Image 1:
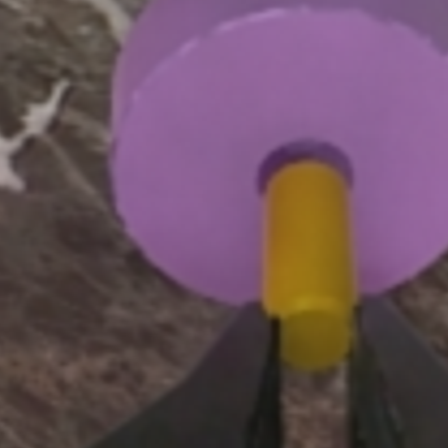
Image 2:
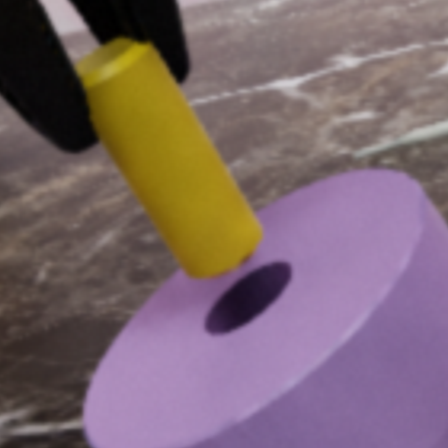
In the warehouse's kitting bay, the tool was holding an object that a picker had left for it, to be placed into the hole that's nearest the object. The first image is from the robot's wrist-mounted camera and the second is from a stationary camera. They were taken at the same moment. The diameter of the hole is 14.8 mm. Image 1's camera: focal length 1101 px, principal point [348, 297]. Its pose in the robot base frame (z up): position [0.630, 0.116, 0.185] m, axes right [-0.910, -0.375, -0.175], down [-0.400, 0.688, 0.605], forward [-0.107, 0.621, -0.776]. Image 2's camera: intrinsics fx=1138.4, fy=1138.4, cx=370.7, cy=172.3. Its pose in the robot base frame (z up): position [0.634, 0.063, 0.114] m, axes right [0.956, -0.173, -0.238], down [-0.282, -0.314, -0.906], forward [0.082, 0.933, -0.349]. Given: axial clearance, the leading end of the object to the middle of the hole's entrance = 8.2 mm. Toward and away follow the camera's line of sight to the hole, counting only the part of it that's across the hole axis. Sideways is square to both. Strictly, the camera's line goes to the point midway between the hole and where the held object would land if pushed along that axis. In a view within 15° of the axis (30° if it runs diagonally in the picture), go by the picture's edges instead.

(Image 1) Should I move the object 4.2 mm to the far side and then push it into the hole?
Not yet. Tilt the object's back end 4° right and 7° to the far side, pivoting on its leading end. Then make that move, and push it straight in.
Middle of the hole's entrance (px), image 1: [305, 179]
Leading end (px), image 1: [307, 192]
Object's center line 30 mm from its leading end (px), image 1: [312, 329]
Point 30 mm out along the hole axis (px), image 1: [328, 322]
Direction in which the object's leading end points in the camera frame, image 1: [-0.05, -0.63, 0.78]
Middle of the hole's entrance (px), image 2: [248, 297]
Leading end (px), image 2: [227, 256]
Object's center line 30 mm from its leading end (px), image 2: [111, 69]
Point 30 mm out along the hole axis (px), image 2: [117, 130]
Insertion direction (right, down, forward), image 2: [0.53, 0.77, 0.36]
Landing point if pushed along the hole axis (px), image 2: [262, 300]
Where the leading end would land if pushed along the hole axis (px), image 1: [301, 157]

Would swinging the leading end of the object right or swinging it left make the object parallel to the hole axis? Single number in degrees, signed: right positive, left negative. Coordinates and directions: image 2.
6

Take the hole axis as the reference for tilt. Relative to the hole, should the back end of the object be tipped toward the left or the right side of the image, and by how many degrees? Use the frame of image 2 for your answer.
Toward the left side, 6 degrees

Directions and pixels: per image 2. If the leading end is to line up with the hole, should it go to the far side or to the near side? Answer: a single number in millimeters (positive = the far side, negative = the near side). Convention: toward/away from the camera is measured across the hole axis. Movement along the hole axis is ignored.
4.1

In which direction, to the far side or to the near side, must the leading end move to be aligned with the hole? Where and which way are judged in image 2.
Far side
